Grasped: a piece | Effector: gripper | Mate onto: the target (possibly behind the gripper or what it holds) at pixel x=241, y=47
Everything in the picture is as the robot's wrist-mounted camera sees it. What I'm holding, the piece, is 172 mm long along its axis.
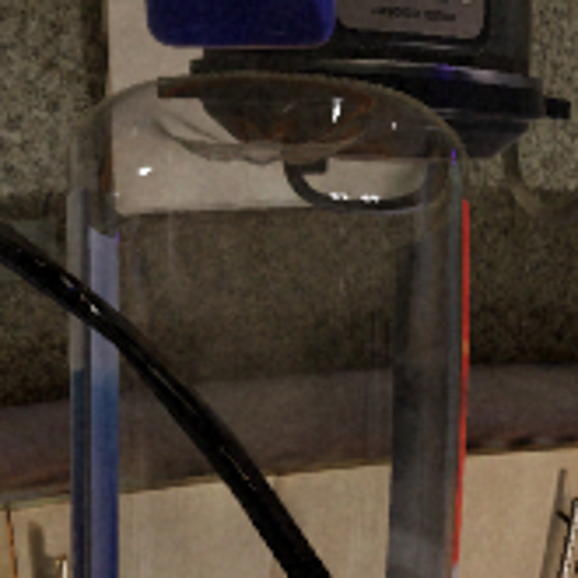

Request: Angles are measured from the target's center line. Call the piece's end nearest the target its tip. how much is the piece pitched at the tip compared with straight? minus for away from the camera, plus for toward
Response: -20°

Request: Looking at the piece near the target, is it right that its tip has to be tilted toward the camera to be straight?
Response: Yes

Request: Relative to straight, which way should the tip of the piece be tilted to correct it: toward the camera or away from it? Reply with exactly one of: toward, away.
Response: toward

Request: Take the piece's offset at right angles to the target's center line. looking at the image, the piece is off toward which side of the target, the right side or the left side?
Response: the right side

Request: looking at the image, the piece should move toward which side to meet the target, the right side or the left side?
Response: the left side
